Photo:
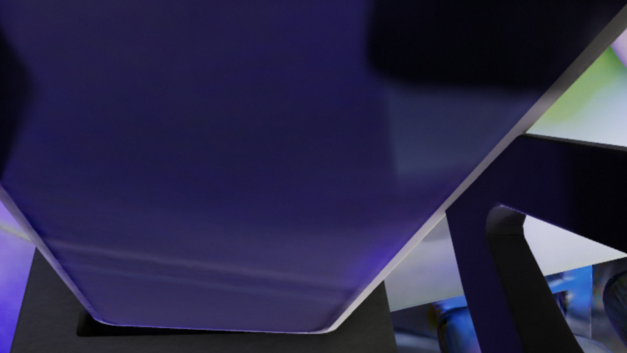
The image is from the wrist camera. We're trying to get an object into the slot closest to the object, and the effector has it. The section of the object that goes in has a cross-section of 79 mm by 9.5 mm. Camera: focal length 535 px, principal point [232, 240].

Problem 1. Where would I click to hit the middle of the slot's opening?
[192, 320]
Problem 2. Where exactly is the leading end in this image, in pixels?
[215, 317]
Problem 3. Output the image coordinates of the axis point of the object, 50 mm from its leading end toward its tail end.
[219, 267]
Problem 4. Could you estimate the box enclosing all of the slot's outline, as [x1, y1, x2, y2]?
[75, 304, 309, 337]
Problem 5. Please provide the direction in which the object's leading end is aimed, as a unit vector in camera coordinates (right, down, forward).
[-0.05, 0.38, 0.92]
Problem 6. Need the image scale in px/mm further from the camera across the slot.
2.6
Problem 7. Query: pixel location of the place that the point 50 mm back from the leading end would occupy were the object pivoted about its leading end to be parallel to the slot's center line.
[203, 230]
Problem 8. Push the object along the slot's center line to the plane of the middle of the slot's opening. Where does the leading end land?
[216, 322]
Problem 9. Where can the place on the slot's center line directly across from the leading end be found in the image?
[191, 315]
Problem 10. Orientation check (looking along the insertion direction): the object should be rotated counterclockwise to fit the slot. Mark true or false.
True
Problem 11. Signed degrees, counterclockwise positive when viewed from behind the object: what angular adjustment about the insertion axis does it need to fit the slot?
+2
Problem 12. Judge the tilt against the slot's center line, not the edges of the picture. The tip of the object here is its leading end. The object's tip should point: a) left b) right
b
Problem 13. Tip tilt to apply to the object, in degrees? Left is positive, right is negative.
-2°
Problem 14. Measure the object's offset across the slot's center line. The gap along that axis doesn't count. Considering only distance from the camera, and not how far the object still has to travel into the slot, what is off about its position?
It is too close to the camera
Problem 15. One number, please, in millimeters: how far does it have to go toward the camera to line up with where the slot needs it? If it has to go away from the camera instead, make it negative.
-2.3 mm
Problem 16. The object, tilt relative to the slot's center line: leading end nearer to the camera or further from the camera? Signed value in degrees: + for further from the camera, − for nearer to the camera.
13
